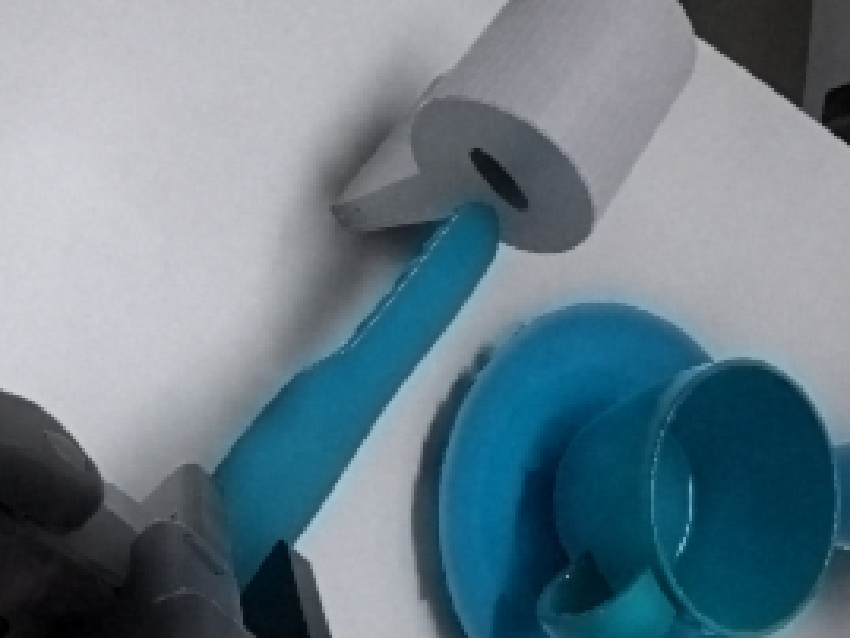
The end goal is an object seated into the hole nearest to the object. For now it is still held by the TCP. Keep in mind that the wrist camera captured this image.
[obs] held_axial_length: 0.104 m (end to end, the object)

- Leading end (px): (491,211)
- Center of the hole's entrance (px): (499,179)
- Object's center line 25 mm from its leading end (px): (425,297)
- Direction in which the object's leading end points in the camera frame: [0.51, -0.69, 0.50]
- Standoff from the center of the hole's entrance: 2.1 mm
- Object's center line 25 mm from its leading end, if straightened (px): (419,312)
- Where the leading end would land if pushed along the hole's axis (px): (497,203)
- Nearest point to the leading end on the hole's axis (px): (493,187)
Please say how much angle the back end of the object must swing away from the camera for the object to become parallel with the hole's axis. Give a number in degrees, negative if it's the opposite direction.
11
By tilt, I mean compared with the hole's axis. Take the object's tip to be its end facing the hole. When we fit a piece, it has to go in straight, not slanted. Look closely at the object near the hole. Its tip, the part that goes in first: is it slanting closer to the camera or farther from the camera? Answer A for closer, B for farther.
B
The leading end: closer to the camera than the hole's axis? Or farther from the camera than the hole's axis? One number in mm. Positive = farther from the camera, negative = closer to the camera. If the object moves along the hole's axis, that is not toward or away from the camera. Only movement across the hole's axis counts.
6.5
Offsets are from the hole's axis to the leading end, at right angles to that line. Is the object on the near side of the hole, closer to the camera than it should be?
No
